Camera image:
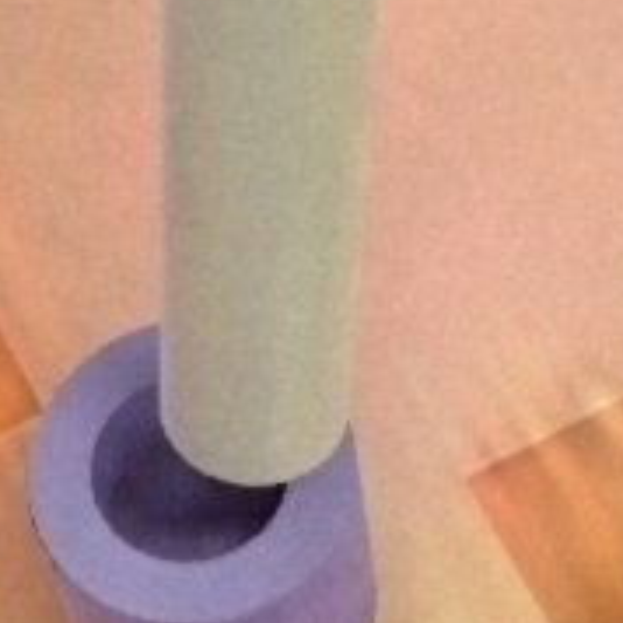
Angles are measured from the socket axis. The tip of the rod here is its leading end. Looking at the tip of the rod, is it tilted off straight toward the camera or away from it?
Toward
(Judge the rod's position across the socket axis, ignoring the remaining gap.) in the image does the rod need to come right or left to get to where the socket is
left
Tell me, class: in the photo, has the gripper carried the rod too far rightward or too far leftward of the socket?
It has carried it too far rightward.
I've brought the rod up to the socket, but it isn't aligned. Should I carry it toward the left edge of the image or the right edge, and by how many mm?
The left edge, 6 mm
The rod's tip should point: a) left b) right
b
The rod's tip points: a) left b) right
a
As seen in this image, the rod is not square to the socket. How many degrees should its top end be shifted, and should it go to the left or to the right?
9 degrees, to the left
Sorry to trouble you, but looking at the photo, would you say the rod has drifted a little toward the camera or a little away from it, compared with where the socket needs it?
away
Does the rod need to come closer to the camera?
Yes.
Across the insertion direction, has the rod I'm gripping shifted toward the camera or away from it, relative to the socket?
It has shifted away from the camera.
